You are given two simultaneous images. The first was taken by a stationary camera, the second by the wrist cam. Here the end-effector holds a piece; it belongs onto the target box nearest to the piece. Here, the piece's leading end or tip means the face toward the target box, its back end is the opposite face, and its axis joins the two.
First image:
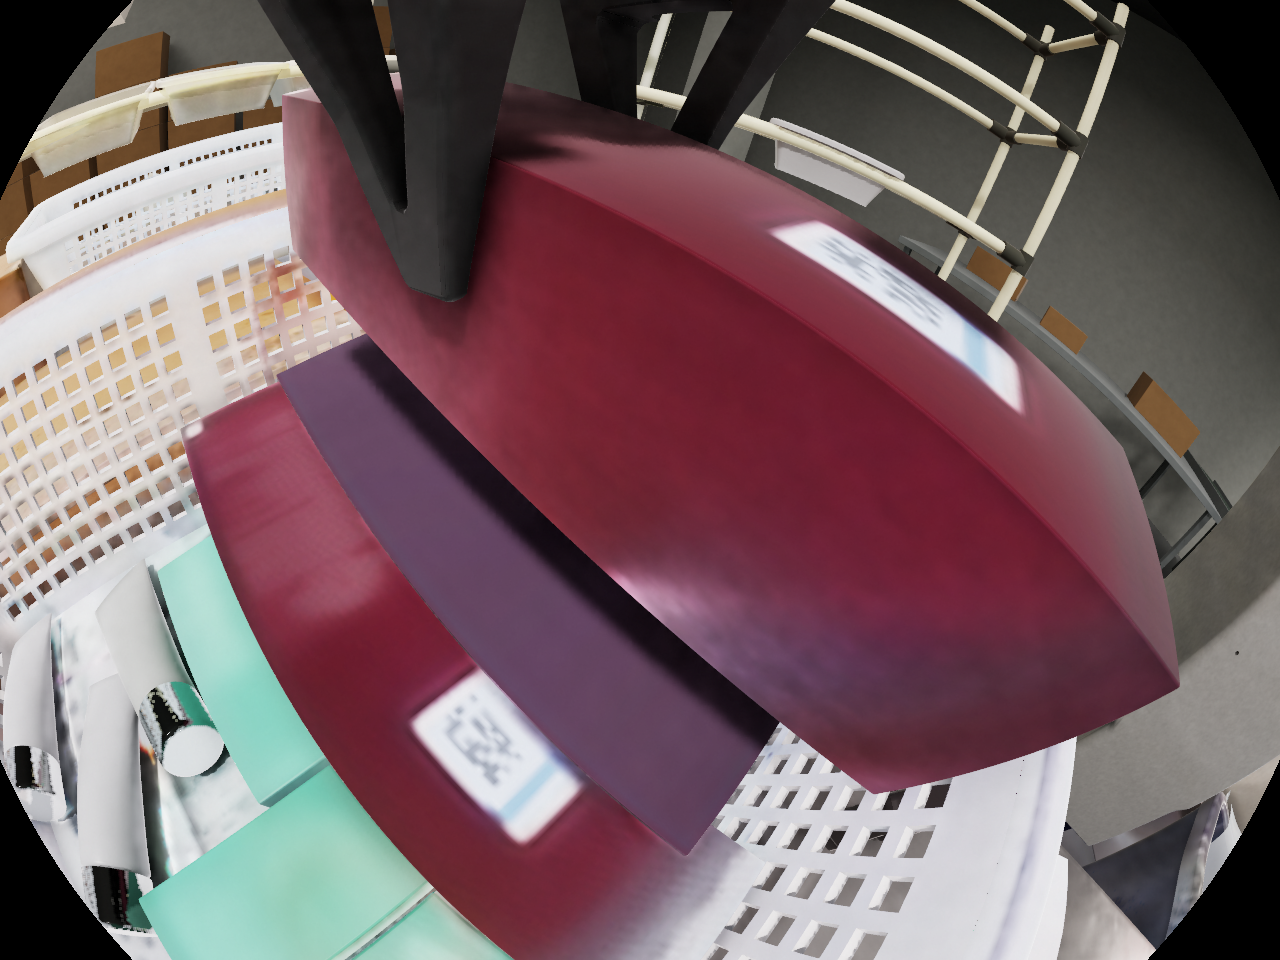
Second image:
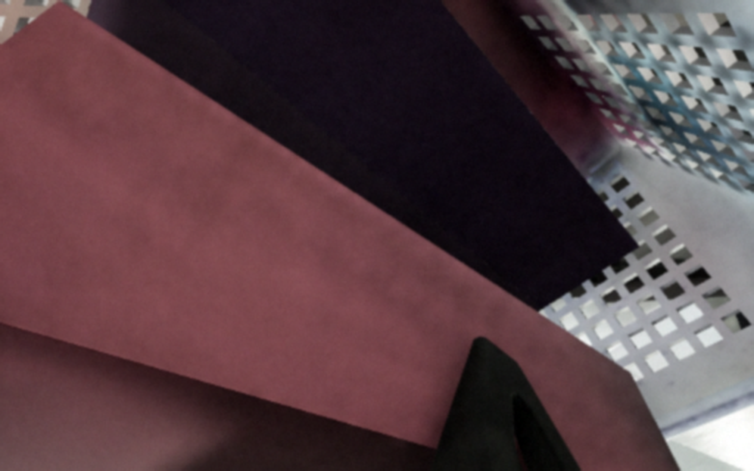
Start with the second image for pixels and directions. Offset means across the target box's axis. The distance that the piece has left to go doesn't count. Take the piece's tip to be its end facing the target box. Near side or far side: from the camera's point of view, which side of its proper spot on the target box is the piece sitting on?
Near side
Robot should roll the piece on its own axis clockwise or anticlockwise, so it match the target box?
clockwise
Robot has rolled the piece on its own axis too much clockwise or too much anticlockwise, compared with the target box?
anticlockwise
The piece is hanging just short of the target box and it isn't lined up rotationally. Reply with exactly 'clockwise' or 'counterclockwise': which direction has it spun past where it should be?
counterclockwise
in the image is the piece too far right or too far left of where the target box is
too far right
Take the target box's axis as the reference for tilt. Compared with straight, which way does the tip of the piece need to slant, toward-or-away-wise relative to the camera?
Away from the camera
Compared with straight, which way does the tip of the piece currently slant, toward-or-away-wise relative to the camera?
Toward the camera
